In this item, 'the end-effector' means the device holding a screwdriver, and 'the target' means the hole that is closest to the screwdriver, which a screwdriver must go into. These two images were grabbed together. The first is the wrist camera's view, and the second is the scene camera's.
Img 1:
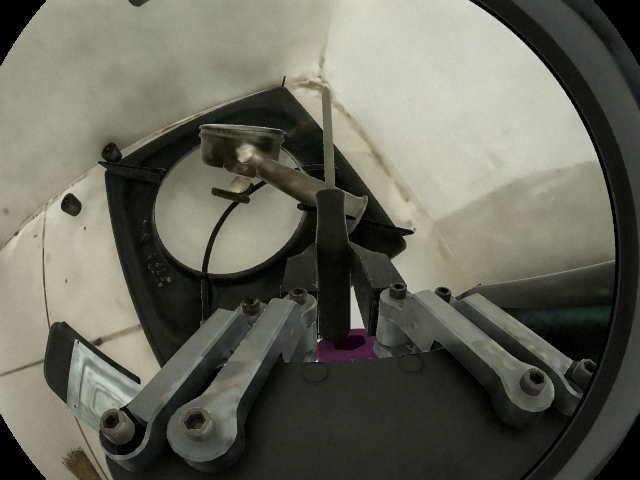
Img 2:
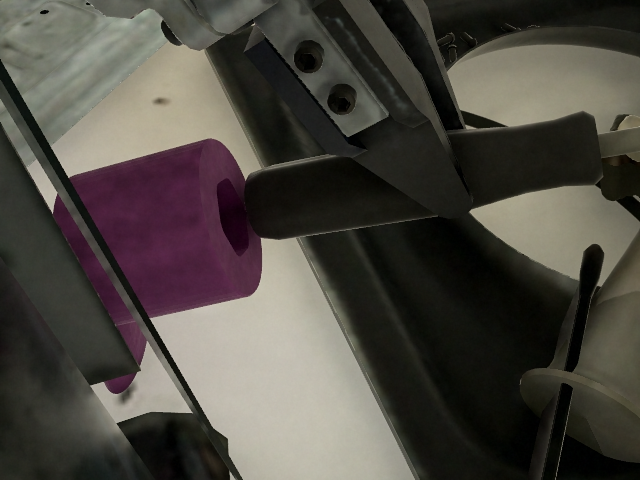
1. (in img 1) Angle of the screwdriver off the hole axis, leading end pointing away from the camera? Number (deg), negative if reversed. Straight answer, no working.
1
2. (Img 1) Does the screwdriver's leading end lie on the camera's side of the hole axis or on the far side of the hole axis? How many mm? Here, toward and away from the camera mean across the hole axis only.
Far side, 3.7 mm
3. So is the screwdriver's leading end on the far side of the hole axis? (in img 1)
Yes
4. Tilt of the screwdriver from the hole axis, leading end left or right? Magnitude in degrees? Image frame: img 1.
Left, 8 degrees
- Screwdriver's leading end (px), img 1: (334, 337)
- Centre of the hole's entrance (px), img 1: (349, 342)
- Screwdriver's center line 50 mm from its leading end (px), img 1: (332, 248)
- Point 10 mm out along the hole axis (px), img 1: (346, 326)
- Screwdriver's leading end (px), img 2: (253, 206)
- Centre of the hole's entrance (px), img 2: (233, 216)
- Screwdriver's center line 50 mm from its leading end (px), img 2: (456, 171)
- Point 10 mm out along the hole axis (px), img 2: (273, 207)
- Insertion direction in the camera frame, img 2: [-0.95, 0.22, 0.22]
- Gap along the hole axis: 2.9 mm
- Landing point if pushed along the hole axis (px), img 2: (242, 208)
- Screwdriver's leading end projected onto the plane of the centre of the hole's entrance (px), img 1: (335, 342)
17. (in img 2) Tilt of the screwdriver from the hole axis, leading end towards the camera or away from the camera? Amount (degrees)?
Away, 7 degrees
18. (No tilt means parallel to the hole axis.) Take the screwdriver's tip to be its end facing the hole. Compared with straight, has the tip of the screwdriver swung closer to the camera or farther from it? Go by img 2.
farther
